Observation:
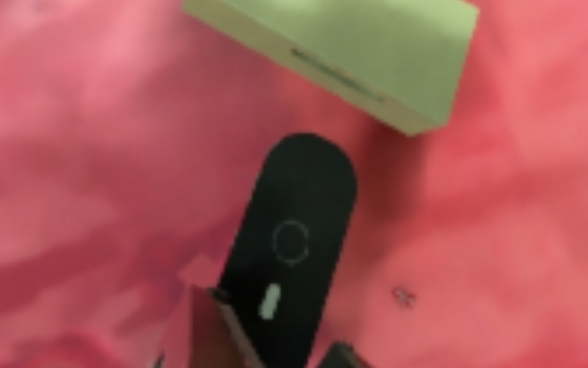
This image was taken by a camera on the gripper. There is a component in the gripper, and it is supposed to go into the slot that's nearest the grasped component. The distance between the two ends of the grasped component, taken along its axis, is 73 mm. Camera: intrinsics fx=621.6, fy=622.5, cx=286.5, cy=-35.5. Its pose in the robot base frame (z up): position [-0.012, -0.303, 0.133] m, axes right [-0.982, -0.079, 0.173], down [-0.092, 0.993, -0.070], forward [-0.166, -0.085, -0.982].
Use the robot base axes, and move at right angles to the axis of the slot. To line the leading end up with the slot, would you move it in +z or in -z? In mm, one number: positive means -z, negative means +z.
-4.1
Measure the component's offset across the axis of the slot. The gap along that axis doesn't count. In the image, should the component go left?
Yes
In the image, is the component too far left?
No
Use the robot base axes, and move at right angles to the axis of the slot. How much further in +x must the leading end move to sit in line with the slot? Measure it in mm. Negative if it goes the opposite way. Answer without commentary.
2.1
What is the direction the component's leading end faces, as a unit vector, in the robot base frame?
[-0.34, -0.87, -0.35]
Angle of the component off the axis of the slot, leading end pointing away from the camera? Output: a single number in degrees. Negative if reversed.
-2
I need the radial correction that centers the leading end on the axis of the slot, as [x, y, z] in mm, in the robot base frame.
[2.1, -2.7, 4.1]
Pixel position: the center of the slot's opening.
[338, 76]
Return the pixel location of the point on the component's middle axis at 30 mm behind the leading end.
[261, 324]
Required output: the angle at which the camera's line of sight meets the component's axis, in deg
75 deg
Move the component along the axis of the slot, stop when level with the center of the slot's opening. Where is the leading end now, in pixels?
[342, 90]
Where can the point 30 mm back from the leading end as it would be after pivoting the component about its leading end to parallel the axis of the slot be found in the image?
[254, 320]
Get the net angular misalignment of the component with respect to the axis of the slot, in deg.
3 deg
